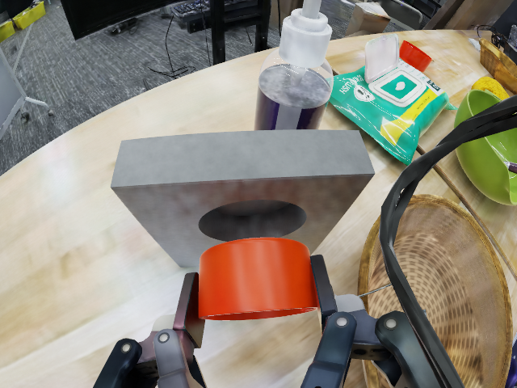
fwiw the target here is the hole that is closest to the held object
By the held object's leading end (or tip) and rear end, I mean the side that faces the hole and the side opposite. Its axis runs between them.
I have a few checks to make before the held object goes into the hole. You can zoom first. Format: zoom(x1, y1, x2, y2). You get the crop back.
zoom(150, 170, 330, 350)
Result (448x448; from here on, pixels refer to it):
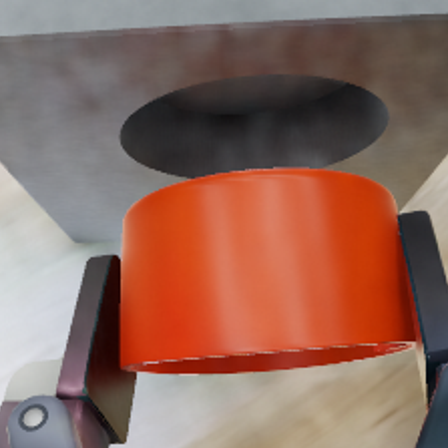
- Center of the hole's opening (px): [255, 137]
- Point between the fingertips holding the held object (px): [263, 256]
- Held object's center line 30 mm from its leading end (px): [270, 347]
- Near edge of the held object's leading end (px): [254, 165]
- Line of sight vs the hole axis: 68°
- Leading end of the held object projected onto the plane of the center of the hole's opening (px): [252, 139]
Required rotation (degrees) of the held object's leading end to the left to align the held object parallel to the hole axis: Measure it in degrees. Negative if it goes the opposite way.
0
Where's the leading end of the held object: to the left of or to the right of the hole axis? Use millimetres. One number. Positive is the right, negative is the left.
-0.6
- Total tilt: 1°
